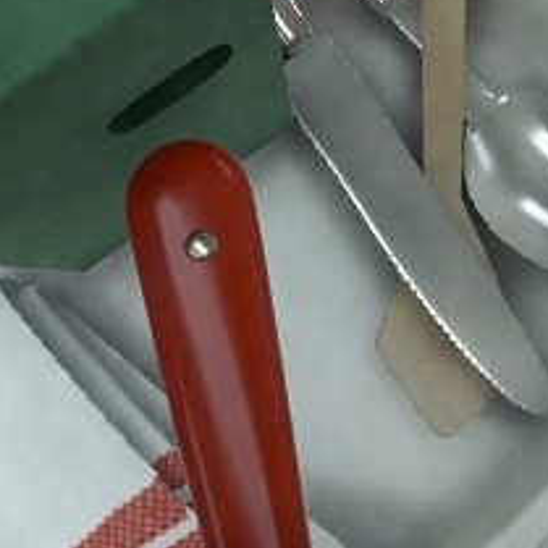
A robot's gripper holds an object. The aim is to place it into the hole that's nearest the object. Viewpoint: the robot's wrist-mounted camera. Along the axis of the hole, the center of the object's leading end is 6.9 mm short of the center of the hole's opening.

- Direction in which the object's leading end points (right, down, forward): [-0.20, -0.96, 0.19]
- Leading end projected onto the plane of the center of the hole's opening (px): [153, 106]

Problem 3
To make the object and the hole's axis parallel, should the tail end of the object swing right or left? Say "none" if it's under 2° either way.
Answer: Right

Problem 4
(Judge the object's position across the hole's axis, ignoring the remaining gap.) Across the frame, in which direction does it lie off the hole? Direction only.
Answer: left
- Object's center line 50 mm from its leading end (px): [243, 470]
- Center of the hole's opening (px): [171, 90]
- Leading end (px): [178, 142]
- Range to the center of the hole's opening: 12.4 cm
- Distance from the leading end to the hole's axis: 4.0 mm
